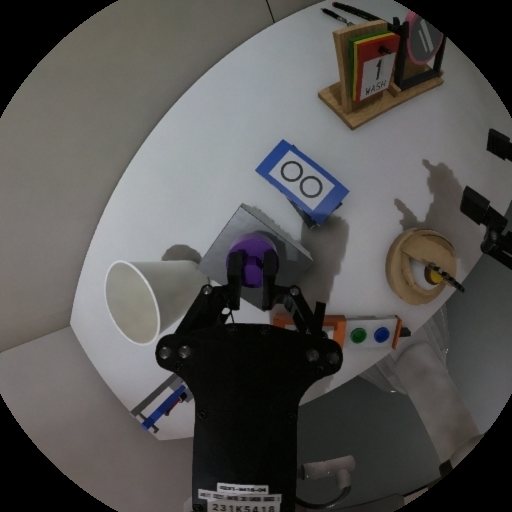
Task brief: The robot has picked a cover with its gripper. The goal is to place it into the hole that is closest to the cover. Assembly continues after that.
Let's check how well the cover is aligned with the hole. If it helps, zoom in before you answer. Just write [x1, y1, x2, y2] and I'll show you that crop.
[190, 160, 350, 320]
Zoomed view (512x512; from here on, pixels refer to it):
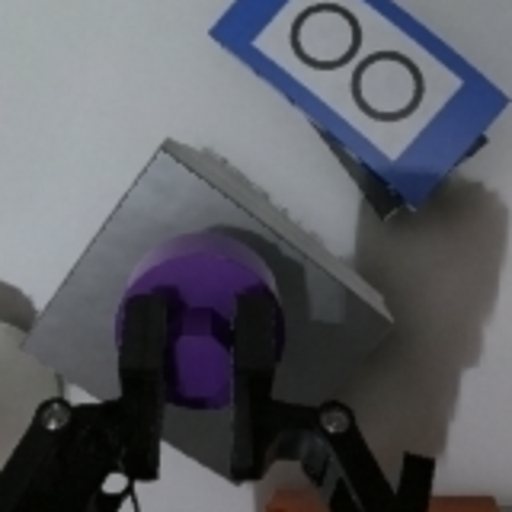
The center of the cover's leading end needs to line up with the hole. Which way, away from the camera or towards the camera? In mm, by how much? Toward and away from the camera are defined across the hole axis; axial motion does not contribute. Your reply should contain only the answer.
Away, 26 mm
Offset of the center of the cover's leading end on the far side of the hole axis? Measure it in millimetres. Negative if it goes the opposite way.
-26
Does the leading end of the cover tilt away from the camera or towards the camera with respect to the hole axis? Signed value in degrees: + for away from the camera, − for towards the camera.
+1
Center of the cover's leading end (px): (201, 306)
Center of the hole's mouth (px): (199, 353)
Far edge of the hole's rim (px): (194, 410)
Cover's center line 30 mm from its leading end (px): (198, 361)
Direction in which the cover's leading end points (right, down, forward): [0.01, -0.38, 0.93]
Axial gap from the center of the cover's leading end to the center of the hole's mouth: 26 mm
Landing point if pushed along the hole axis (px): (204, 270)
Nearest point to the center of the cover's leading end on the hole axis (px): (195, 397)
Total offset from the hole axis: 26 mm
